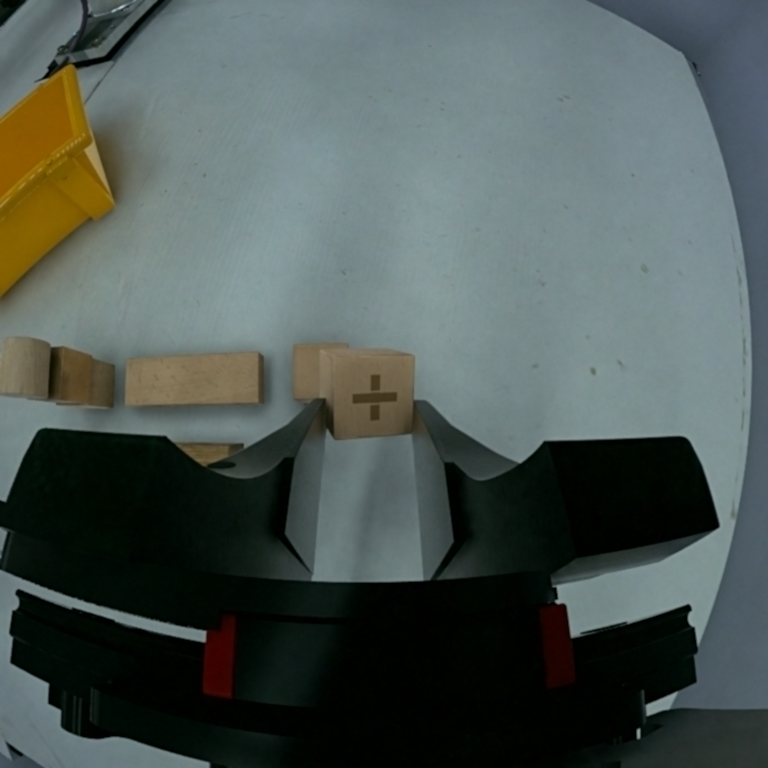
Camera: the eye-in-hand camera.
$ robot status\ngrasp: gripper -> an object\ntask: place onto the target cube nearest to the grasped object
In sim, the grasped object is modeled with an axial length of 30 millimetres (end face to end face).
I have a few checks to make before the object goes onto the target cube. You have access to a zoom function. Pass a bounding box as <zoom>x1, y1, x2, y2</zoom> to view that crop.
<zoom>220, 300, 430, 510</zoom>
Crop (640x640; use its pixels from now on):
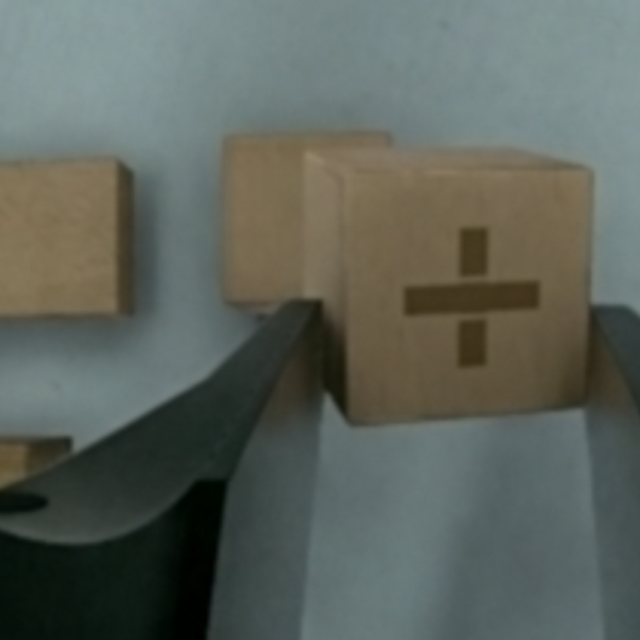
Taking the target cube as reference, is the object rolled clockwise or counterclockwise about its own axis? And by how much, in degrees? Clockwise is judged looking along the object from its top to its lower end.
counterclockwise, 1 deg
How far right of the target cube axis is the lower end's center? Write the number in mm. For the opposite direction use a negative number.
17.6
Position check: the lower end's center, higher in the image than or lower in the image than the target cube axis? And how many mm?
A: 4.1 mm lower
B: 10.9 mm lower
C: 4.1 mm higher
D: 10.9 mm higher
B
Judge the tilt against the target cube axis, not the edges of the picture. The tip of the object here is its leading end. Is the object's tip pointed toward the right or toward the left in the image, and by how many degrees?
Toward the left, 14°
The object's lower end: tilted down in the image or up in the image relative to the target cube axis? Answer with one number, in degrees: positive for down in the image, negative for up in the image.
-16
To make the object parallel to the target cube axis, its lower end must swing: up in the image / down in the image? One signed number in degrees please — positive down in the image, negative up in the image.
16
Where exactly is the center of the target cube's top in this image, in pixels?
(306, 216)
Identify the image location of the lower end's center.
(409, 253)
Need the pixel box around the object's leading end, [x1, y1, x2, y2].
[302, 145, 513, 363]
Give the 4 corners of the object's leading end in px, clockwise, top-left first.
(302, 148), (513, 145), (509, 350), (304, 363)
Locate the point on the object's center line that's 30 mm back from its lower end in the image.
(473, 297)
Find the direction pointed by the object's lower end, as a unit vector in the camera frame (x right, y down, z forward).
[-0.32, -0.17, 0.93]
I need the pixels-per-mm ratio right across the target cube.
5.7
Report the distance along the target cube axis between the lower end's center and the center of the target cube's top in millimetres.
Can't tell exactly when looking along the axis: roughly 23 to 45 mm. A look from the side would help.
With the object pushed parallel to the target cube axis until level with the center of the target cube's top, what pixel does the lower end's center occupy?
(406, 280)
